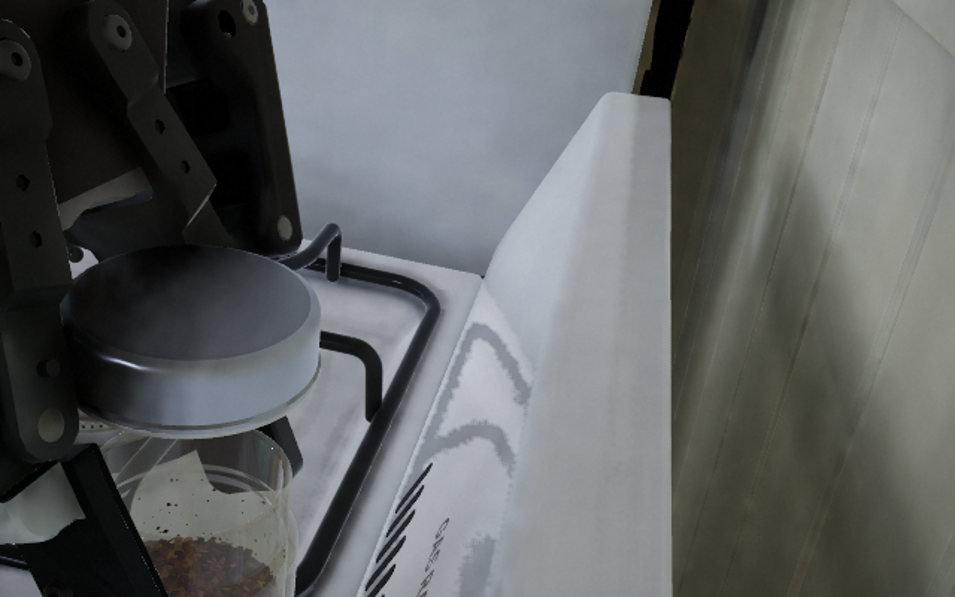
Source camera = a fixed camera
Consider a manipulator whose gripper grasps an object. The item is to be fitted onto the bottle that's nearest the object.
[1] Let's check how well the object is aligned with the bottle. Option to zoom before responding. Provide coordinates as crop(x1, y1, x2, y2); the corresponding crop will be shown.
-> crop(0, 180, 390, 570)
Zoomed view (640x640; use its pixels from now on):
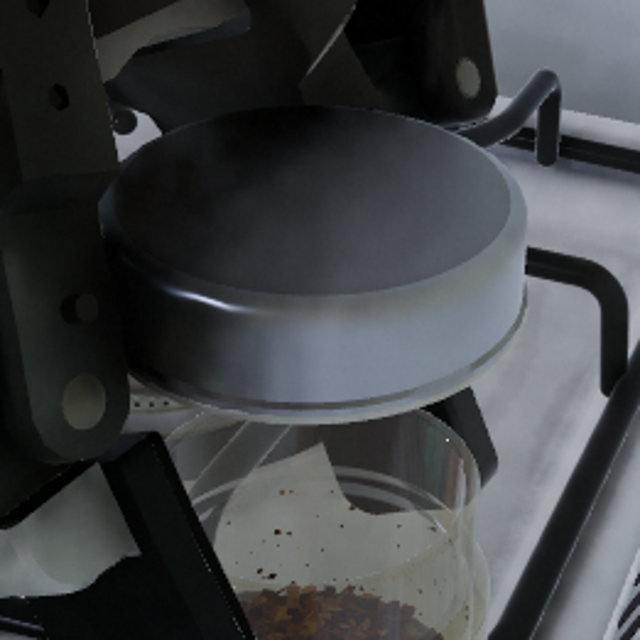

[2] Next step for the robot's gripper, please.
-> It's lined up and straight, so slide it straight on.
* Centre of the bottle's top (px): (313, 480)
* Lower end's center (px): (317, 301)
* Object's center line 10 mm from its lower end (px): (318, 223)
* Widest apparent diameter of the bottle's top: 347 px
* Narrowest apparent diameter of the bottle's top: 208 px
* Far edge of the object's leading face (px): (319, 198)
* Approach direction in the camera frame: [-0.14, 0.88, 0.45]

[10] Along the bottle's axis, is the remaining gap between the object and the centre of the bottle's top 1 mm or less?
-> No
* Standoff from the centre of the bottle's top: 24.8 mm
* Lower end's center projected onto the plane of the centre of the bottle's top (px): (314, 481)
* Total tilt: 1°
